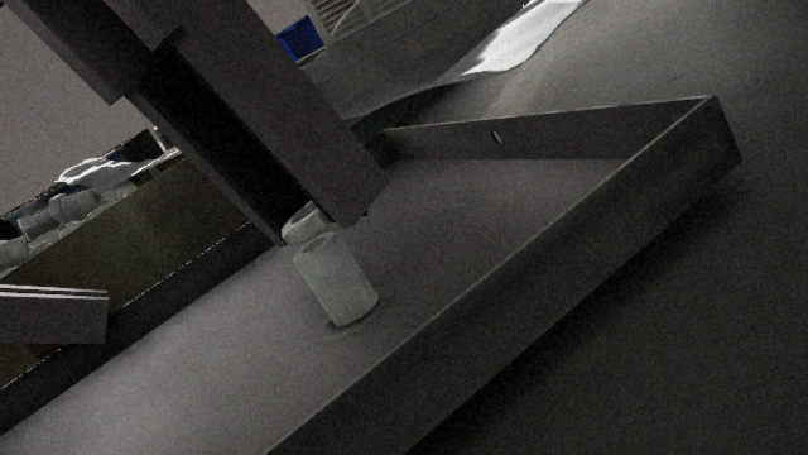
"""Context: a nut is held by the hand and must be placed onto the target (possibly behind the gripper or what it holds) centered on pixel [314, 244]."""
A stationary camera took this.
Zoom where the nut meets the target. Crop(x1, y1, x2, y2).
crop(270, 150, 400, 280)
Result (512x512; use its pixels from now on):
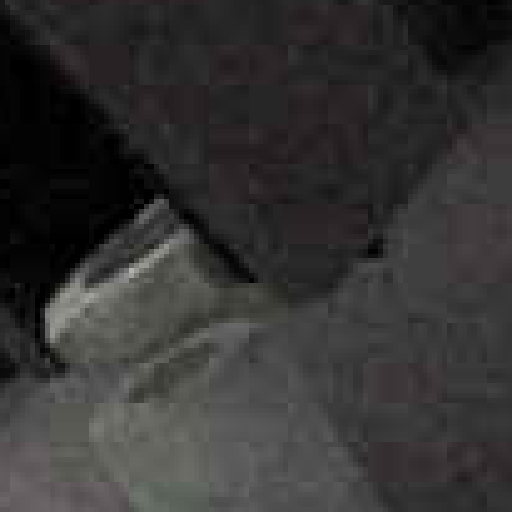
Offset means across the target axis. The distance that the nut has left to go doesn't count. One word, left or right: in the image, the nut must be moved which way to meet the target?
left
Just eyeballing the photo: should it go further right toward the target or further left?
It should go further left.
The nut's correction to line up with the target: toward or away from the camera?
Toward
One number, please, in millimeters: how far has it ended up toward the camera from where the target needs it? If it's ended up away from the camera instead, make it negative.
-1.8 mm
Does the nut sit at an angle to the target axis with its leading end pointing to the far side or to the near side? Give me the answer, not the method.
Near side
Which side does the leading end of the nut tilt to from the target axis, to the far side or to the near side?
Near side
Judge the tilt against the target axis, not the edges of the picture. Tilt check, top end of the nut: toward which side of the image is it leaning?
Left
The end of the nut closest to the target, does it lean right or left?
It leans right.
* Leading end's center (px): x=209, y=271
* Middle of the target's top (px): x=173, y=371
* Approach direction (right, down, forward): [0.48, 0.82, 0.30]
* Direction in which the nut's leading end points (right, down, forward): [0.60, 0.76, 0.26]
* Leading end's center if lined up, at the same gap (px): x=142, y=322
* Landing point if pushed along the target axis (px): x=239, y=319
